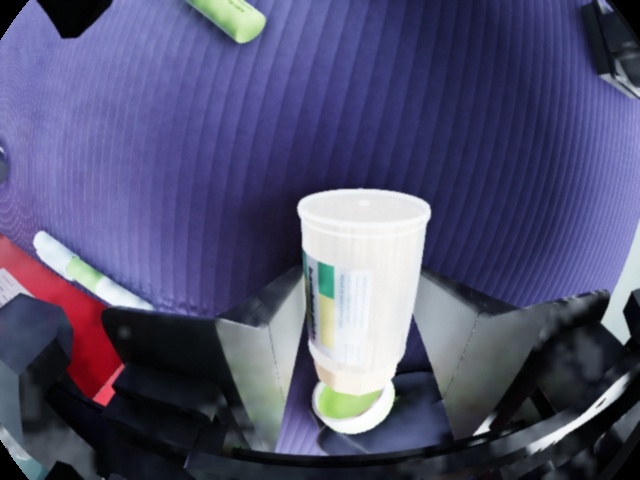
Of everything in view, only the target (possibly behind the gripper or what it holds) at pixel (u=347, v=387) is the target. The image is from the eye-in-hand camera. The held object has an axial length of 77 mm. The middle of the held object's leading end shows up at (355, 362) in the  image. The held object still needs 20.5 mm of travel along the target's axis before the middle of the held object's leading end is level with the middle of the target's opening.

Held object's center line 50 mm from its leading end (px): (361, 272)
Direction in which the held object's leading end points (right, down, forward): [0.03, 0.92, 0.38]
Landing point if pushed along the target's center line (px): (371, 385)
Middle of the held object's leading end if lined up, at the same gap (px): (330, 365)

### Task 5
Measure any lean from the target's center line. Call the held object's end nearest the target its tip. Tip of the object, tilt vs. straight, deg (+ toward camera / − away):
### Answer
-14.9°

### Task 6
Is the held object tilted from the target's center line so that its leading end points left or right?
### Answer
Left

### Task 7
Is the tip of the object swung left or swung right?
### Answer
It's swung left.

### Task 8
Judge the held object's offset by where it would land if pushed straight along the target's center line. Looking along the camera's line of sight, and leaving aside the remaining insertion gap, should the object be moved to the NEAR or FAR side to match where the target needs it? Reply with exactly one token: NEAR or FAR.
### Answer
FAR

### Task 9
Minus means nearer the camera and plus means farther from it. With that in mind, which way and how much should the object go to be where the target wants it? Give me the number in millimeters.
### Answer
+8.5 mm

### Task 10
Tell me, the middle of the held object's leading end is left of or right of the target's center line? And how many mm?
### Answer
Right, 10.9 mm
